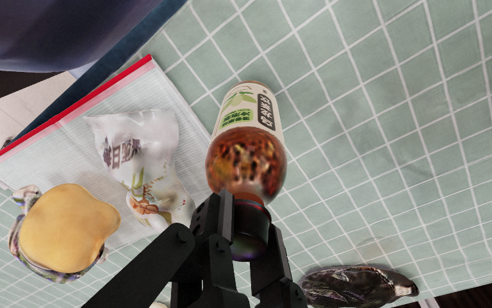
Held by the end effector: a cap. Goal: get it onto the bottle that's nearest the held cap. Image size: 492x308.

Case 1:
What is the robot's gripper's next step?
Tilt the cap's back end 4.5° right and 5.9° towards the camera, pivoting on its leading end. Then guide it straight on.
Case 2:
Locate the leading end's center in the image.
(243, 217)
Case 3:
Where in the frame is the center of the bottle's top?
(243, 207)
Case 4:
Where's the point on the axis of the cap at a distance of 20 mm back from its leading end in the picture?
(239, 247)
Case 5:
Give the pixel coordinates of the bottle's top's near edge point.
(244, 191)
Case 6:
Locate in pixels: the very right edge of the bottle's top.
(264, 208)
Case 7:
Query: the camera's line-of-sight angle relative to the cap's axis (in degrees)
53.6°
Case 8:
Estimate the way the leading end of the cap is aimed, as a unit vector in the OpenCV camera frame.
[0.12, -0.62, 0.77]
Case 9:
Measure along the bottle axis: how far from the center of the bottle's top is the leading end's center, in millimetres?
8.2 mm
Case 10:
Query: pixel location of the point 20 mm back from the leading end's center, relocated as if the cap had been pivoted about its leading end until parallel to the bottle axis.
(242, 245)
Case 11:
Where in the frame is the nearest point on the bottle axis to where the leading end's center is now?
(243, 217)
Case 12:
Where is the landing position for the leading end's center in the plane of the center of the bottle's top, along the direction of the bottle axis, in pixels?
(244, 207)
